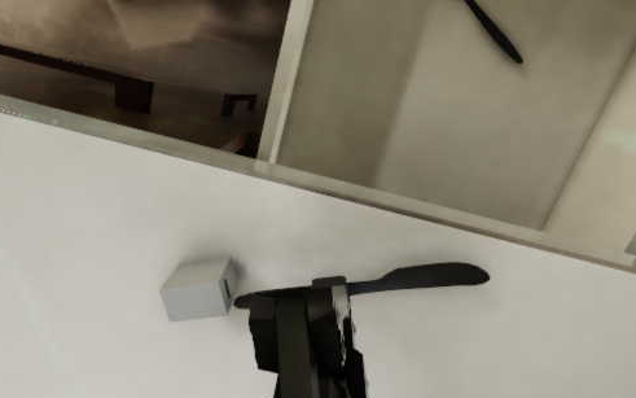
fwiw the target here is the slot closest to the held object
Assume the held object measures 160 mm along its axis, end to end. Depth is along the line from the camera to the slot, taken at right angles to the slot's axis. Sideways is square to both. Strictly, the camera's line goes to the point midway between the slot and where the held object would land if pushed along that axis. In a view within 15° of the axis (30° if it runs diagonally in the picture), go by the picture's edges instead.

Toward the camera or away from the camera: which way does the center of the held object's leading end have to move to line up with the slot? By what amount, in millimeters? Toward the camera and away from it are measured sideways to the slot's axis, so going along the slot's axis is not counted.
Unclear from this view: somewhere between 11.0 mm toward and 0.0 mm. I'd look again from closer, or from another side.
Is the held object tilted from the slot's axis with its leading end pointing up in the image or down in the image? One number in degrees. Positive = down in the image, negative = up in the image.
1
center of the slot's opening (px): (227, 288)
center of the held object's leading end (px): (233, 303)
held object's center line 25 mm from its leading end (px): (271, 298)
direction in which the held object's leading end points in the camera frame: [-0.98, 0.17, 0.10]
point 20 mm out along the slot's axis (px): (256, 285)
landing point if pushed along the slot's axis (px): (230, 303)
